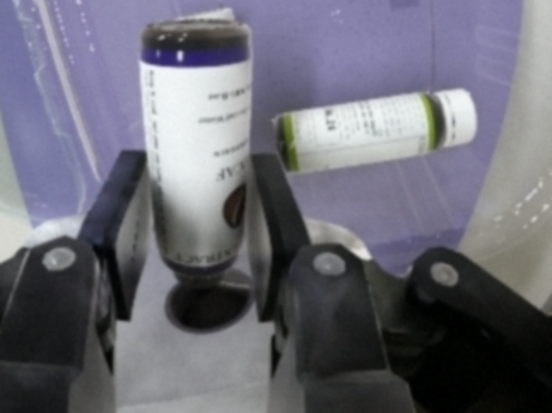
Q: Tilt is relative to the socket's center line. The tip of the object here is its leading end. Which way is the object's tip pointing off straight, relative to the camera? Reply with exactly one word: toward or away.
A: away
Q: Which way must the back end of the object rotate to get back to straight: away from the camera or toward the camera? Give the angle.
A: Away from the camera, 7°
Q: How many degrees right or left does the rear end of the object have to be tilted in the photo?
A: 13° left.
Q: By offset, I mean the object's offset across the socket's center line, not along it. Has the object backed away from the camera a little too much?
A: No
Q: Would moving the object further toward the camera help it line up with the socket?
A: No
